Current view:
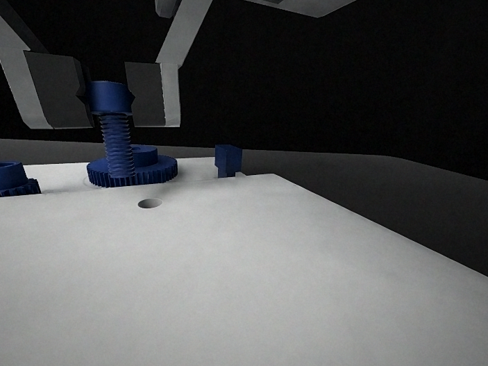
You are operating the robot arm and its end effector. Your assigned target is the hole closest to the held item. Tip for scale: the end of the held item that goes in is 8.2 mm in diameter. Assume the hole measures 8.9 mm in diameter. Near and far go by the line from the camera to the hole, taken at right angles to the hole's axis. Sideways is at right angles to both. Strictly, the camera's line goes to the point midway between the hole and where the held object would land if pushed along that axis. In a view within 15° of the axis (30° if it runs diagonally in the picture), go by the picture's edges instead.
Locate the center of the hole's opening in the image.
[150, 202]

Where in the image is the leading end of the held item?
[122, 175]

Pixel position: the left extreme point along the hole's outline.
[138, 204]

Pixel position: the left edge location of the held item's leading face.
[109, 176]

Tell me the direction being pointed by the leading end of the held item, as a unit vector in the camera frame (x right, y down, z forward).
[0.02, 0.97, 0.25]

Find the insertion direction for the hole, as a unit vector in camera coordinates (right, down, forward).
[-0.04, 0.93, 0.36]

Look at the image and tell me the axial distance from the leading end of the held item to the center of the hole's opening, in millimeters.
12.7

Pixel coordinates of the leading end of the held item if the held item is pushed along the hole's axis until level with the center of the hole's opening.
[127, 208]

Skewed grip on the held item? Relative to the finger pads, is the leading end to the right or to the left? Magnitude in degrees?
1° left

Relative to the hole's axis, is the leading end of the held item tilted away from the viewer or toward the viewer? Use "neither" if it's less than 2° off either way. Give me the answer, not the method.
Toward

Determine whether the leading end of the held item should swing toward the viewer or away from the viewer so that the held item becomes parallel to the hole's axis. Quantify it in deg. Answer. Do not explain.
7° away

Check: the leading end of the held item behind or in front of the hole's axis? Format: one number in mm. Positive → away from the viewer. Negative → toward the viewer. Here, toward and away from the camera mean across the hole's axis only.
-1.8

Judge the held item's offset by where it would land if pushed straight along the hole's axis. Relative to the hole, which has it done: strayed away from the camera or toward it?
toward

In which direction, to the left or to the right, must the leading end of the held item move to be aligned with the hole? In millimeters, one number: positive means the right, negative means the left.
+8.1

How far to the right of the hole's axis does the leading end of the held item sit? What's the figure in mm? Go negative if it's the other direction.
-8.1
